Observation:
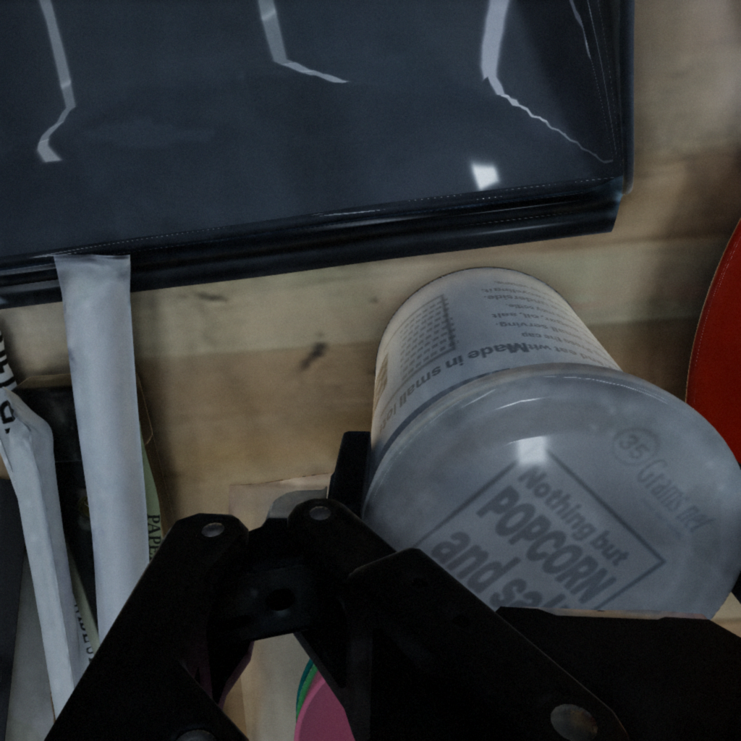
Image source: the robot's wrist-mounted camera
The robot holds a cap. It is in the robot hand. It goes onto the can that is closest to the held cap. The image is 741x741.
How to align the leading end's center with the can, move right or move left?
left
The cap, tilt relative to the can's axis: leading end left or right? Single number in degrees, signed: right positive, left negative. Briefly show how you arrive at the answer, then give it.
Leading end at (543, 530)
10 mm back along its center line: (553, 560)
If it were straight, that would be at (553, 561)
The difference has a component of 0.7 px right
At about 5.13 px/mm, that's 0.7 / 5.13 = 0.1 mm
Its back end leans asin(0.1 / 10) = 1° that way, so its leading end points left
Answer: -1
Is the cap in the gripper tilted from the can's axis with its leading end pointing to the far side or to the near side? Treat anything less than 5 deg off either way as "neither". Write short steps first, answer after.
If it were straight, the cap would be seen about 38° from end-on
It's seen about 37° from end-on
Its back end leans 38 - 37 = 1° to the near side, so its leading end points to the far side
Answer: neither
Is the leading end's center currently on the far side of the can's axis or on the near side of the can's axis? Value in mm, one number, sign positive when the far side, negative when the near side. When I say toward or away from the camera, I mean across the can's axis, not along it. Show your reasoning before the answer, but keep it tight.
Leading end at (543, 530), can at (524, 514)
Gap along the axis ≈ 11.3 mm
Pushed straight on, it lands at (533, 500)
Its miss has a component of 11.7 px to the near side
Scale that way ≈ 3.63 px/mm
Offset = 11.7 / 3.63 = 3.2 mm
Answer: -3.2
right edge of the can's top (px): (690, 472)
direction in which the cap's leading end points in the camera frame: [0.04, -0.37, 0.93]
